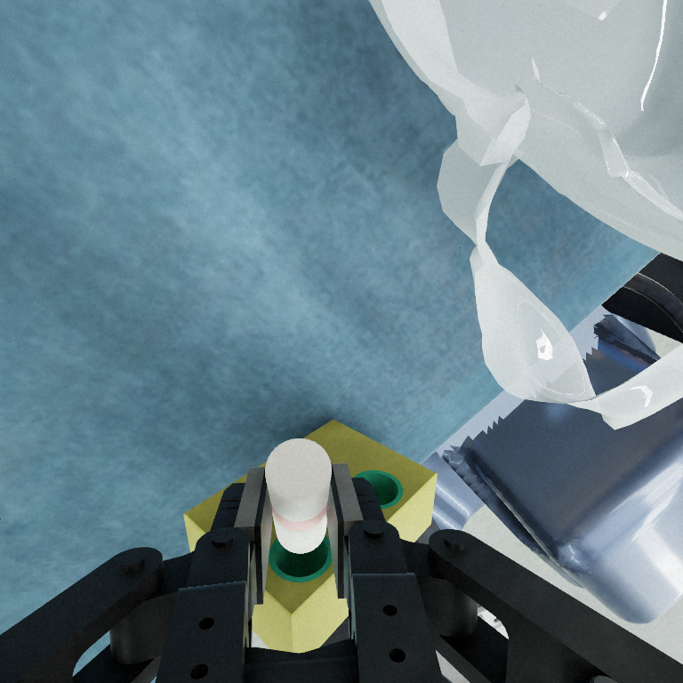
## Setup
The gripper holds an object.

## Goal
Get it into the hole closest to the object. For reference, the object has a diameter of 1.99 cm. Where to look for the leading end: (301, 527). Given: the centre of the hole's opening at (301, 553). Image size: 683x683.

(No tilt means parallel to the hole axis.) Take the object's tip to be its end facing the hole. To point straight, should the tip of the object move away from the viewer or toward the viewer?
toward
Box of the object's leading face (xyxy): [276, 502, 326, 554]
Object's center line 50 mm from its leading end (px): (299, 480)
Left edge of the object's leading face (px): (275, 529)
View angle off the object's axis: 16°
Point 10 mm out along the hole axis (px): (300, 535)
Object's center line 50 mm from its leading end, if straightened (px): (297, 422)
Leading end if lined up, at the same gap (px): (300, 527)
